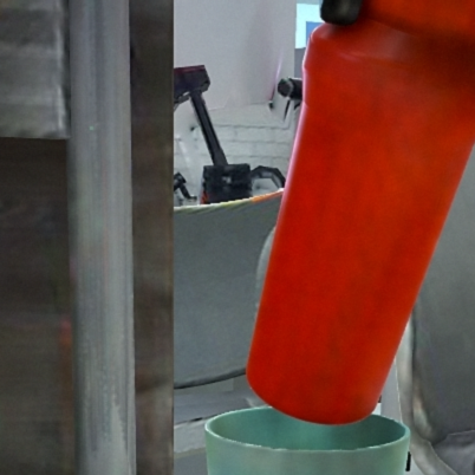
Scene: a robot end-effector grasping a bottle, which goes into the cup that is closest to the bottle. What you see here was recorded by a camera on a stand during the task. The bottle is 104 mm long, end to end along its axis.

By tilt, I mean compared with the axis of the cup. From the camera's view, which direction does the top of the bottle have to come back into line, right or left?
Left
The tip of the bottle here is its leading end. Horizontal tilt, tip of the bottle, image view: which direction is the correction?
Right
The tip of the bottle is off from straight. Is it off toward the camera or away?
away
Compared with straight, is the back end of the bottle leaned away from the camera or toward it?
Toward the camera
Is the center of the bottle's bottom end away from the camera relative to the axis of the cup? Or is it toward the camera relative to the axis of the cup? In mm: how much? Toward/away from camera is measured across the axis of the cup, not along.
Toward, 2.1 mm
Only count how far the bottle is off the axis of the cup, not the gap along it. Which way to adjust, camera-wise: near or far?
Far.
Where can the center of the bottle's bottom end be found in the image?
(310, 389)
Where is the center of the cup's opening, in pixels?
(307, 425)
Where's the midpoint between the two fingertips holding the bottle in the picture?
(412, 21)
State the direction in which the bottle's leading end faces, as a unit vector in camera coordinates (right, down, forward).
[-0.22, 0.84, 0.49]
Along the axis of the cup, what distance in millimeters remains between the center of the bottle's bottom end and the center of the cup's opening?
9.1 mm
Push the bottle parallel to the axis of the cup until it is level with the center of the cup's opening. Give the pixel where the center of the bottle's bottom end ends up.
(309, 428)
